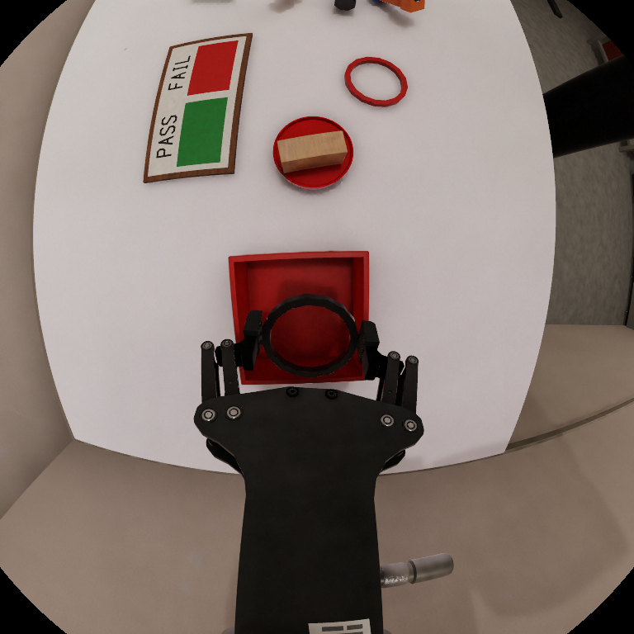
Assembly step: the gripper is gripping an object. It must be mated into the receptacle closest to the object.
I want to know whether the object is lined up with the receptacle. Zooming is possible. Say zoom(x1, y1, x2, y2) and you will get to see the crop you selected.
zoom(160, 210, 410, 460)
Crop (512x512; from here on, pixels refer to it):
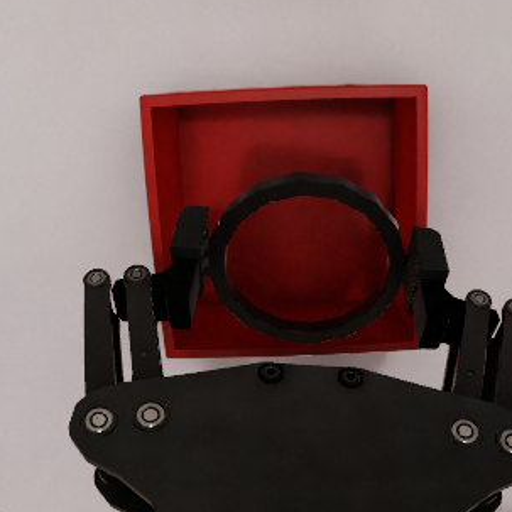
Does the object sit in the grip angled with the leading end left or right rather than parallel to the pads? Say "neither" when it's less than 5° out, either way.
neither
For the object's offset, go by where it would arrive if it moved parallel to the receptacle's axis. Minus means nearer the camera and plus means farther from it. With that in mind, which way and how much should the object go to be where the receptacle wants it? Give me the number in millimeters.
-3.3 mm
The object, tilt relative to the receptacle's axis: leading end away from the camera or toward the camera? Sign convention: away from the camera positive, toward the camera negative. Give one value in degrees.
-16
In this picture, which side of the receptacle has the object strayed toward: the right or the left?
It has strayed toward the right.
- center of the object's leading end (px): (306, 259)
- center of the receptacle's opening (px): (287, 230)
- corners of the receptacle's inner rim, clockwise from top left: (149, 106), (417, 95), (414, 342), (174, 350)
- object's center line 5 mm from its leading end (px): (306, 269)
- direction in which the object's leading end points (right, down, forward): [-0.01, -0.50, 0.87]
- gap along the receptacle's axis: 19.7 mm
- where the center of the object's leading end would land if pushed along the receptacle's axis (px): (305, 240)
